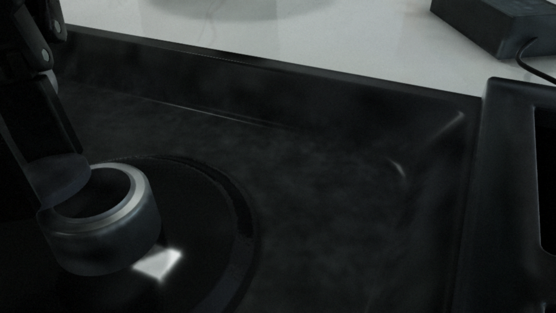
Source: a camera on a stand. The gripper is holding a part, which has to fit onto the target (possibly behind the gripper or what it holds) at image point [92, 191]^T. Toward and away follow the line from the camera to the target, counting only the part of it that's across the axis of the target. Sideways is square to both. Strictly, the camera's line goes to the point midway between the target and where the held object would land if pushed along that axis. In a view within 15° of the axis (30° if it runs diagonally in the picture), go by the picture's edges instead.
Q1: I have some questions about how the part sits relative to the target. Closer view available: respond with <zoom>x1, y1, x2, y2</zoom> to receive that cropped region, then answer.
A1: <zoom>0, 110, 200, 310</zoom>
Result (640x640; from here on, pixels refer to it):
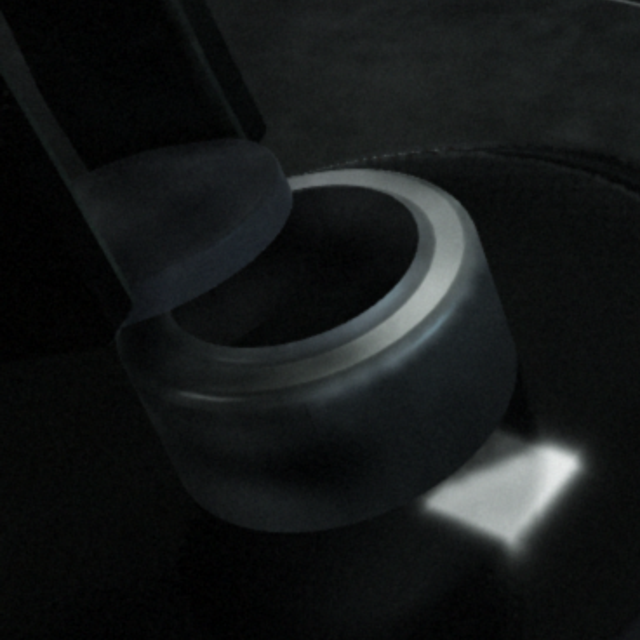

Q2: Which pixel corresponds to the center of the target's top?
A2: (297, 262)

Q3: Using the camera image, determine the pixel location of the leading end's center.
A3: (153, 248)

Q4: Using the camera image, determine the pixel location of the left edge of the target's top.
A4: (161, 315)

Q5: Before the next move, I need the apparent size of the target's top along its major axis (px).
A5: 278

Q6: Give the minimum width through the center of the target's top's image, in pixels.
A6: 157

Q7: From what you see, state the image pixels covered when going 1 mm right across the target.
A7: 8.5

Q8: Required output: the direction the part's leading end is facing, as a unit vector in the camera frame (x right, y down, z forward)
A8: [0.15, 0.83, 0.53]

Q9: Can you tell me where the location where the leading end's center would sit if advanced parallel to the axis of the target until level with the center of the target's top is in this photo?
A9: (166, 276)

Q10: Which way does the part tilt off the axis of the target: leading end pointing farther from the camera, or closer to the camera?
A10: closer

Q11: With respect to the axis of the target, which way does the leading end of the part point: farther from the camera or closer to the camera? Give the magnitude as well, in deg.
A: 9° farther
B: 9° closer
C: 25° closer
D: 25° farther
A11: B

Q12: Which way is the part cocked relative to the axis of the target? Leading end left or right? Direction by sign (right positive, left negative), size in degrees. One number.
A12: 3

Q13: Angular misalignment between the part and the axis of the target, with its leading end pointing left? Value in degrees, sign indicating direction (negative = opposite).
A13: -3

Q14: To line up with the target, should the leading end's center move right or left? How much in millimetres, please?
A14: 14.4 mm right

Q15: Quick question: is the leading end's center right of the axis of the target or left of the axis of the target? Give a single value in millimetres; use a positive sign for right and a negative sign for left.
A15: -14.4
